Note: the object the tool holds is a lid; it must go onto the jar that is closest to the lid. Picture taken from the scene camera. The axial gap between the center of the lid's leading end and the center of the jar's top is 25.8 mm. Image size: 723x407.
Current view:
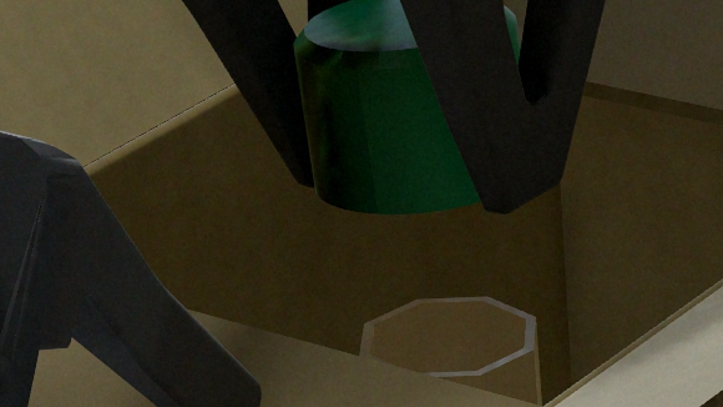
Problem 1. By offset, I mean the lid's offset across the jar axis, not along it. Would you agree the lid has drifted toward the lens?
Yes
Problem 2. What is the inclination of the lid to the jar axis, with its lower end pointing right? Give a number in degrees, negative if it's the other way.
+3.1
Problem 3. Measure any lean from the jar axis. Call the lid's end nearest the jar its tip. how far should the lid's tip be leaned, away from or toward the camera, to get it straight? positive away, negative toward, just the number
+4.7°
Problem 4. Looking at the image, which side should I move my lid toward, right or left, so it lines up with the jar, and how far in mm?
Right, 2 mm
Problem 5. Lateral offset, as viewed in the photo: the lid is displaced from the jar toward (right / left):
Left
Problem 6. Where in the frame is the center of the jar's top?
(447, 335)
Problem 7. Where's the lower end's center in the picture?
(424, 174)
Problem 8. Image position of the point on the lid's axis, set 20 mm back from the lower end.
(407, 39)
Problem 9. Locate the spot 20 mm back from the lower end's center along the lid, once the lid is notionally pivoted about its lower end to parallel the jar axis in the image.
(415, 42)
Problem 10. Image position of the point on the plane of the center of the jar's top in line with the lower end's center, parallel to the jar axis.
(436, 339)
